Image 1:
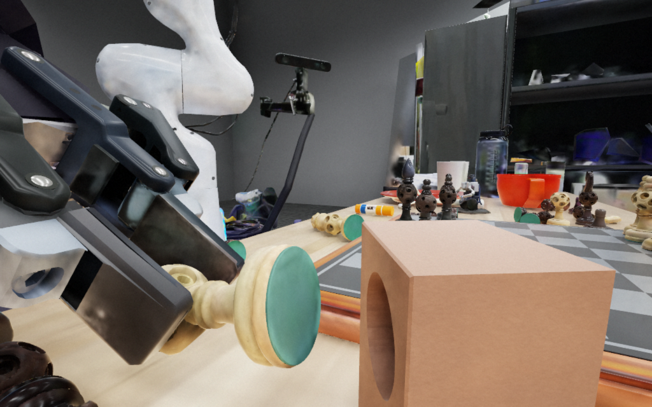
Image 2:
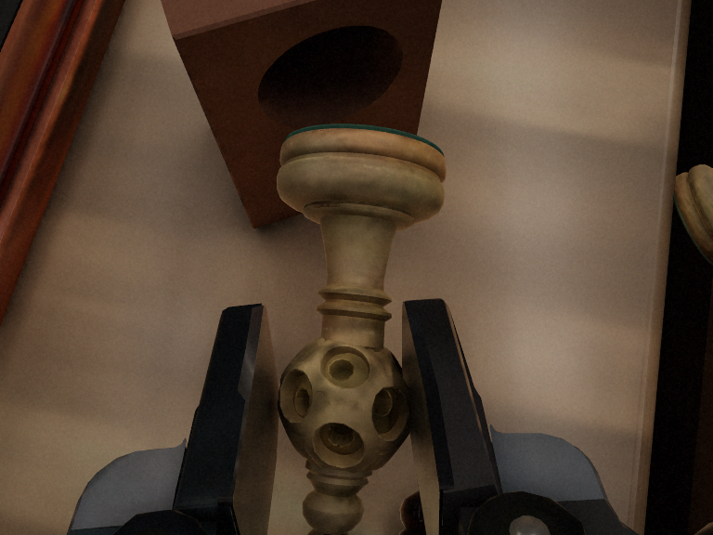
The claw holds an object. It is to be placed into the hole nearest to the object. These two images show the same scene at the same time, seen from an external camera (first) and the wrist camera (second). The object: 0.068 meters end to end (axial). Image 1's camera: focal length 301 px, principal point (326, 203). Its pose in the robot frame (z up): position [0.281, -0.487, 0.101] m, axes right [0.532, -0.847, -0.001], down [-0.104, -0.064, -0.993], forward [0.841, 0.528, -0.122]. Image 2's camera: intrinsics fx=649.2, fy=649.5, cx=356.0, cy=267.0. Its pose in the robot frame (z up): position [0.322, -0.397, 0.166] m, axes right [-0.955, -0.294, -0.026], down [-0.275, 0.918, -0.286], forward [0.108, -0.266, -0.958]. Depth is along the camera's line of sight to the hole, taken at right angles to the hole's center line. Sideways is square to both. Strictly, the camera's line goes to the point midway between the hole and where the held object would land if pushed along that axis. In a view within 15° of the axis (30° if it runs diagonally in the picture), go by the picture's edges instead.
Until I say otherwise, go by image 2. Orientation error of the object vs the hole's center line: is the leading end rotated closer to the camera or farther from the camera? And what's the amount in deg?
closer, 7 degrees
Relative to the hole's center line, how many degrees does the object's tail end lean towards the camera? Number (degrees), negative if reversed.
-7
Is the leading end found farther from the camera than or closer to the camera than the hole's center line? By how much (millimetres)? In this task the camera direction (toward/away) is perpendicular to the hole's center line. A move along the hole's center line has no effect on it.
closer, 8.1 mm
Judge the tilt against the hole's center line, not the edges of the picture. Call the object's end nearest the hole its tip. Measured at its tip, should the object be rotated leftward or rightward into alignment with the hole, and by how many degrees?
Leftward, 25°
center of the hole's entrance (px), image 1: (377, 331)
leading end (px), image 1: (299, 303)
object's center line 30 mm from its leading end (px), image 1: (204, 303)
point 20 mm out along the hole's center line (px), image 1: (298, 334)
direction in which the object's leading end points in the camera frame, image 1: [0.93, -0.12, -0.36]
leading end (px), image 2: (363, 151)
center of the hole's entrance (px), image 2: (330, 81)
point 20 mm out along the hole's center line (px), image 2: (366, 173)
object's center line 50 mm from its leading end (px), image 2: (338, 456)
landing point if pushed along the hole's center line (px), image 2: (327, 55)
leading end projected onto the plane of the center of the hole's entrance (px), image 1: (378, 300)
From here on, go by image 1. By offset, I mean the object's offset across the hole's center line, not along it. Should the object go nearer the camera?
No
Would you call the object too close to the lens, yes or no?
Yes
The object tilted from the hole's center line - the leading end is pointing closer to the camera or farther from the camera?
closer
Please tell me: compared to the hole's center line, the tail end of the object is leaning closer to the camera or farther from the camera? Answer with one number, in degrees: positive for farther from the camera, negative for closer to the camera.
26
